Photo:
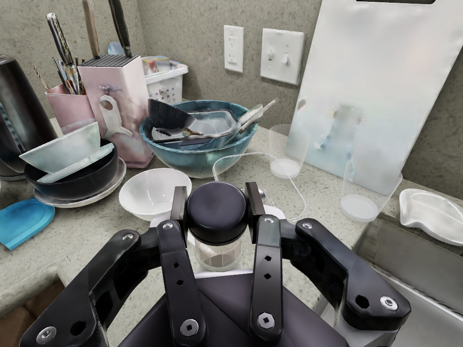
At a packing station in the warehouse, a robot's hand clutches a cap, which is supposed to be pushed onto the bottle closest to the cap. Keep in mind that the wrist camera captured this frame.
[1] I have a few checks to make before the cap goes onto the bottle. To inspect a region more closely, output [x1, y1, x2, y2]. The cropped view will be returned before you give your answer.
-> [150, 160, 270, 280]
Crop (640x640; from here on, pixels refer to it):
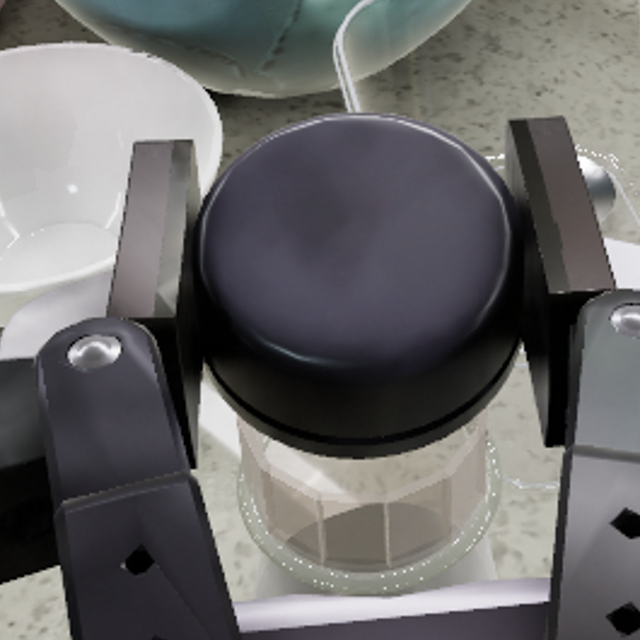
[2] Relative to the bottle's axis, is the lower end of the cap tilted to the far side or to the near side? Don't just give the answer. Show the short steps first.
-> If it were straight, the cap would be seen about 43° from end-on
It's seen about 33° from end-on
Its tail end leans 43 - 33 = 10° to the near side, so its lower end points to the far side
So: far side
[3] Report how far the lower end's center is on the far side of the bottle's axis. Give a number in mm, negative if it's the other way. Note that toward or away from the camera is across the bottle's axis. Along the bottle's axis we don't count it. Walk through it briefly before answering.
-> Lower end at (361, 311), bottle at (364, 397)
Gap along the axis ≈ 24.0 mm
Pushed straight on, it lands at (368, 432)
Its miss has a component of 35.5 px to the near side
Scale that way ≈ 5.74 px/mm
Offset = 35.5 / 5.74 = 6.2 mm
So: -6.2
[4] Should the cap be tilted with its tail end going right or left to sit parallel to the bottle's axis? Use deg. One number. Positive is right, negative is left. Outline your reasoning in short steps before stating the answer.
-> Lower end at (361, 311)
10 mm back along its center line: (360, 265)
If it were straight, that would be at (358, 254)
The difference has a component of 1.4 px right
At about 8.26 px/mm, that's 1.4 / 8.26 = 0.2 mm
Its tail end leans asin(0.2 / 10) = 1° that way, so its lower end points left
So: -1
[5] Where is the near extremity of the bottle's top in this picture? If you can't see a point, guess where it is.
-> (370, 503)
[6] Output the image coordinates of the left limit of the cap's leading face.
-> (196, 320)
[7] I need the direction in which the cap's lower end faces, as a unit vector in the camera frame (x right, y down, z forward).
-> [-0.02, 0.68, 0.74]
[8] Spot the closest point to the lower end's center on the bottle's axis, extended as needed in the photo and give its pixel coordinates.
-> (357, 276)
